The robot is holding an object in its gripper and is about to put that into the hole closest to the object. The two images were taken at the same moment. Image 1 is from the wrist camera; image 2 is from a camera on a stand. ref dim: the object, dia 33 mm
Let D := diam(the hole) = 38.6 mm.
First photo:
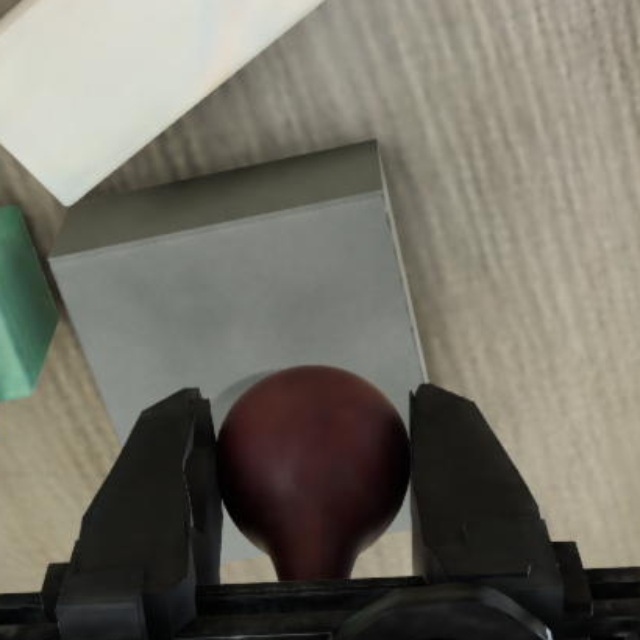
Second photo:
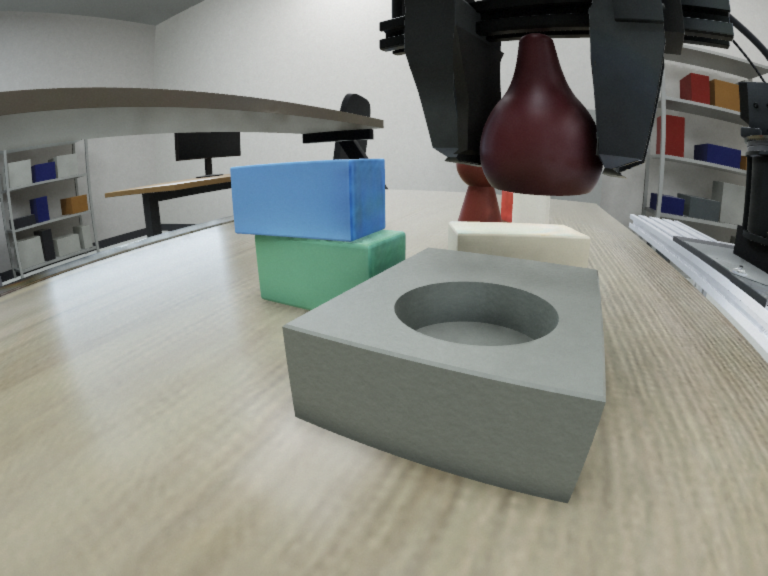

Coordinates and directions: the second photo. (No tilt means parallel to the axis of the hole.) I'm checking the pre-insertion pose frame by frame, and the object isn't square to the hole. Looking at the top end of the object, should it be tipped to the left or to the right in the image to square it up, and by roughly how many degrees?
To the right, about 2.3°
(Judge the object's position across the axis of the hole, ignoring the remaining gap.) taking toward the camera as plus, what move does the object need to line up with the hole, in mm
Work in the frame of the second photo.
+22.0 mm
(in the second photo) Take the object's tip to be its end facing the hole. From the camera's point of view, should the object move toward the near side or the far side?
Toward the near side.
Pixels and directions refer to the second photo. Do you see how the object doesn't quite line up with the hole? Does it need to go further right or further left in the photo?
It needs to go further left.
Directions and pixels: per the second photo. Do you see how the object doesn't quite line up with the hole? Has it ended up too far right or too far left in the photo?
It's ended up too far right.
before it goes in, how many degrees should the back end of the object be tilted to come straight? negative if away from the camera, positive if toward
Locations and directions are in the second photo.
-6.1°
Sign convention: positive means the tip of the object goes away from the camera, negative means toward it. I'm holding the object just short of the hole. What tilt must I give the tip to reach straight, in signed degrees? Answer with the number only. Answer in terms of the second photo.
-6.1
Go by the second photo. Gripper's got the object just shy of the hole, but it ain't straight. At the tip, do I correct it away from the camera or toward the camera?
Toward
